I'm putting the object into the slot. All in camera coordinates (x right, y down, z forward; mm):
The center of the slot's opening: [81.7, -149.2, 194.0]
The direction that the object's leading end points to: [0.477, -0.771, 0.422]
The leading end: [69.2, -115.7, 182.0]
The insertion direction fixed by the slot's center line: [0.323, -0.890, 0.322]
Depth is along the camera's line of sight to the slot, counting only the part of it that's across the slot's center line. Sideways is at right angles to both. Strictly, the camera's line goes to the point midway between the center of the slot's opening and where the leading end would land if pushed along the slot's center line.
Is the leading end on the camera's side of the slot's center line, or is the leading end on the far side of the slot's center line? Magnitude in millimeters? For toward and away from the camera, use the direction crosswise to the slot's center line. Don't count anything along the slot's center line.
far side, 0.1 mm

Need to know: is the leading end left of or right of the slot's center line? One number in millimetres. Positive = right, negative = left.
-0.3

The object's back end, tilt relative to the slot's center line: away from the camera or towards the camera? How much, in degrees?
towards, 9°

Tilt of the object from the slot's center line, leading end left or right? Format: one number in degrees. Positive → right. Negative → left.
9
